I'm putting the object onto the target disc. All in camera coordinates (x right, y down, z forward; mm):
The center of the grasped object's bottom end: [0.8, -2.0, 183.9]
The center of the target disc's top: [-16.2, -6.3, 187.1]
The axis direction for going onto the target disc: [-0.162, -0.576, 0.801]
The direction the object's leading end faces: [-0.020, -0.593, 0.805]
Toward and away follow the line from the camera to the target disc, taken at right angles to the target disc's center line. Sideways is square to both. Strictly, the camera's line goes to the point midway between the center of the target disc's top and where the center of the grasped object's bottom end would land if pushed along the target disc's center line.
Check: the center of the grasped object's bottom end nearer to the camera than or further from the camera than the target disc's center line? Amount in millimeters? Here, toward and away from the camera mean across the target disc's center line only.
4 mm further
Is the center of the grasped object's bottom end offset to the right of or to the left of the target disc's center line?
Right
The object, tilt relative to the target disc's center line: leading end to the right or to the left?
Right
